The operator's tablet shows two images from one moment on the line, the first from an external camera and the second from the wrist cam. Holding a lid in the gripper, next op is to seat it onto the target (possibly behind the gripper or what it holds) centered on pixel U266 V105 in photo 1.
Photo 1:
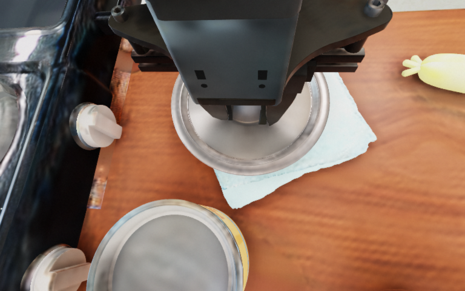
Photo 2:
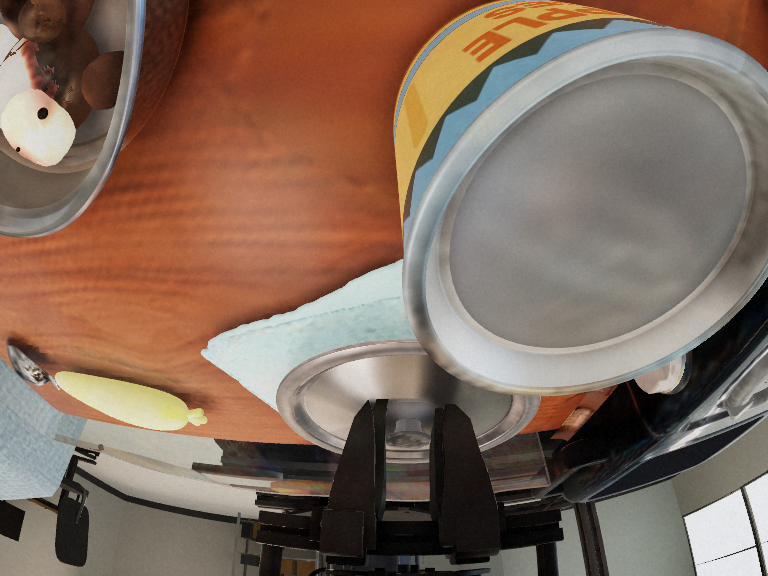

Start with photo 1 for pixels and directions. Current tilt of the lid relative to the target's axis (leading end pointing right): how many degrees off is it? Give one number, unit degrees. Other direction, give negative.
-3
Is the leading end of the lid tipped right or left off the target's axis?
left
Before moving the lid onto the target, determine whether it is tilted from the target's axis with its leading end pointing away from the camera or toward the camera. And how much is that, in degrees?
away, 1 deg
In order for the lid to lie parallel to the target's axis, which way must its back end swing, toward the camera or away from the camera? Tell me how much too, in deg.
away, 1 deg
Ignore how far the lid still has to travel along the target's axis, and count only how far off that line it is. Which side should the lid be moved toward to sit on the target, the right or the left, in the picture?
right
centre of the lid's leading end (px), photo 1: (248, 99)
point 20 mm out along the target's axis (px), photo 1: (266, 91)
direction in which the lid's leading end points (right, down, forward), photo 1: [0.09, 0.28, 0.96]
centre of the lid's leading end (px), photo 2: (408, 412)
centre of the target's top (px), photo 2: (377, 388)
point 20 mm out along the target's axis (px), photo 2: (378, 432)
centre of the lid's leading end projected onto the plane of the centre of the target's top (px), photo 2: (406, 384)
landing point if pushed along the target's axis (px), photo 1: (249, 108)
